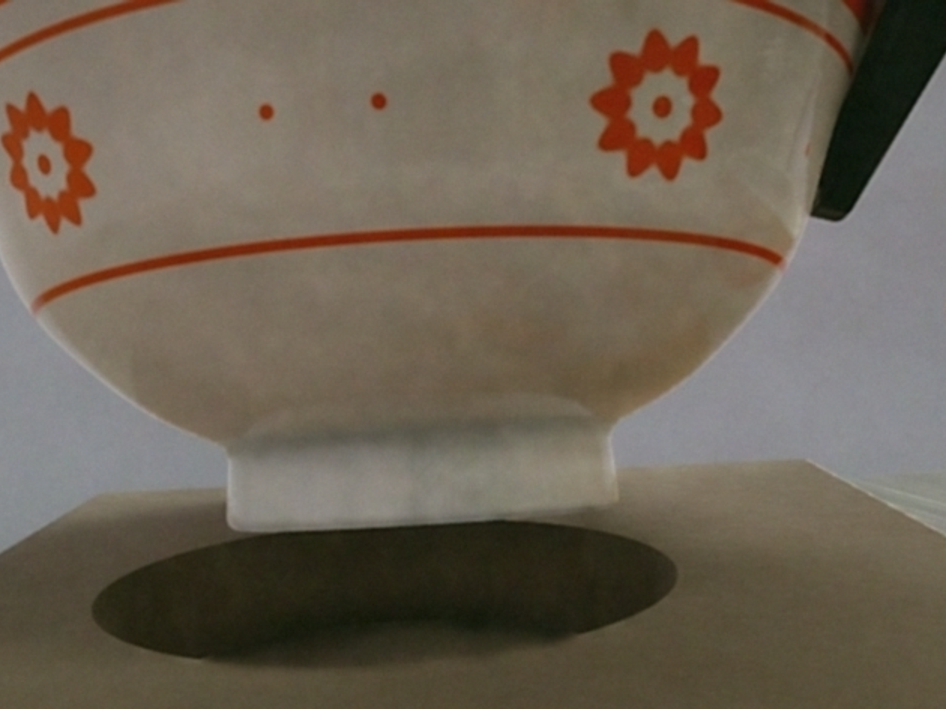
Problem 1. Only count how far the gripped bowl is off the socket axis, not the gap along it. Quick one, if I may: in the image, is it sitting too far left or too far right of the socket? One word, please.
right

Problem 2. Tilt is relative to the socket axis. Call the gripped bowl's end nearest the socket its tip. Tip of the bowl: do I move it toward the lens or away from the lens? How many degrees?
Away from the lens, 10°

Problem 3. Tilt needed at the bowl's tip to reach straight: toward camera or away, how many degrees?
Away, 10°

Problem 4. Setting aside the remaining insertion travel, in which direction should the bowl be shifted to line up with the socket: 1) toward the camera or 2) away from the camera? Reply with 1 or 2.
1
